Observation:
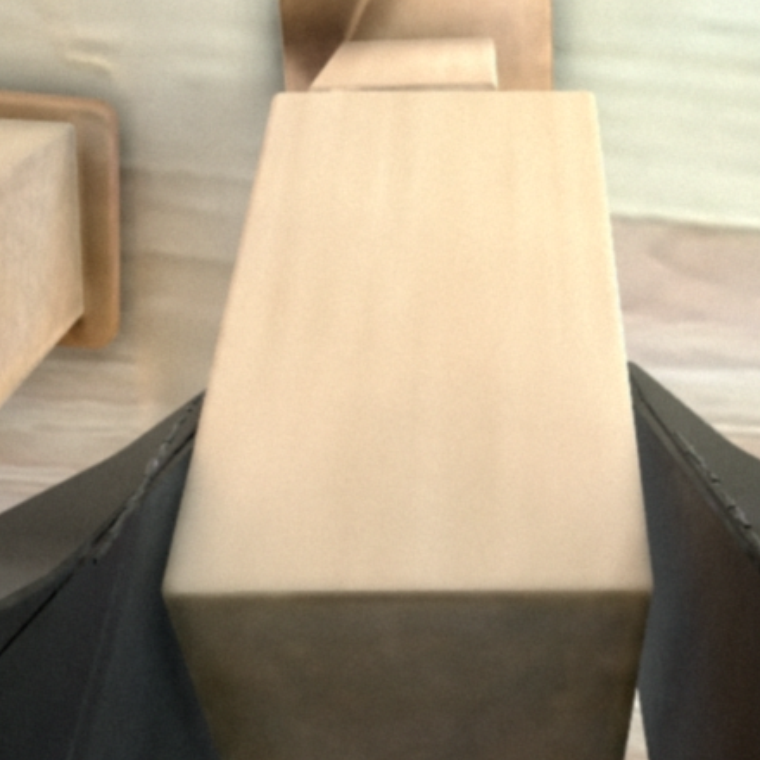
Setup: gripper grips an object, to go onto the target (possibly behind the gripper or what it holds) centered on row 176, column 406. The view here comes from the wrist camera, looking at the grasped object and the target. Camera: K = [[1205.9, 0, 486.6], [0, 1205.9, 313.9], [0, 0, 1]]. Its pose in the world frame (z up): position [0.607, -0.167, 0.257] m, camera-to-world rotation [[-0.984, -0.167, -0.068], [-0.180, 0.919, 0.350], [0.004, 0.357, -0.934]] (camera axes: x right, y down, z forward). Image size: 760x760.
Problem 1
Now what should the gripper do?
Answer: Swing the object's rear end 22 degrees up in the image, pivoting on its leading end. Shift the object 7 mm left and 2 mm down in the image. Then guide it straight on.

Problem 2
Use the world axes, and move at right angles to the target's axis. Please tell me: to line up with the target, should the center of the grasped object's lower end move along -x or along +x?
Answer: +x

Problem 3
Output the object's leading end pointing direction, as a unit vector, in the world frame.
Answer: [0.07, -0.38, -0.92]

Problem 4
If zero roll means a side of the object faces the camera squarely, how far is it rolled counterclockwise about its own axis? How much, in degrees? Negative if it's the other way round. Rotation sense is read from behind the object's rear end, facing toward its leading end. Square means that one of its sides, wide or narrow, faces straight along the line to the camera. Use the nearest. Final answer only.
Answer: 4

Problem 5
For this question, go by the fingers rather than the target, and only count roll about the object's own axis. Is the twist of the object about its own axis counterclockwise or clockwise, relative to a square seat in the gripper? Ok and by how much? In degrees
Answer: 1 degree counterclockwise

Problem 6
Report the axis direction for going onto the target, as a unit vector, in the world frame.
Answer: [0.00, 0.00, -1.00]

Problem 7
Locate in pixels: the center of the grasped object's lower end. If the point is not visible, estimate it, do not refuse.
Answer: (440, 219)

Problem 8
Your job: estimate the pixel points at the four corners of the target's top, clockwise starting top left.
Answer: (304, 85), (498, 80), (502, 261), (319, 266)

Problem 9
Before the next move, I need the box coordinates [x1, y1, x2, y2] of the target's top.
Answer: [304, 80, 502, 266]

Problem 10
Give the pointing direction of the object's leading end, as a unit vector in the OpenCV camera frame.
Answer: [0.00, -0.69, 0.73]

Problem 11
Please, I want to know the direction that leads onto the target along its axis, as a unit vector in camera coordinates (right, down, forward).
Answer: [0.00, -0.36, 0.93]

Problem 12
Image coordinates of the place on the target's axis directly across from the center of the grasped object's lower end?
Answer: (393, 230)

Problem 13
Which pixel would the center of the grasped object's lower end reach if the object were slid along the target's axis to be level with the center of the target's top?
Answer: (446, 166)

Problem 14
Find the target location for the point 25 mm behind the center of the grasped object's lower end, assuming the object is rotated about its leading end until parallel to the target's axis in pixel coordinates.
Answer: (434, 276)
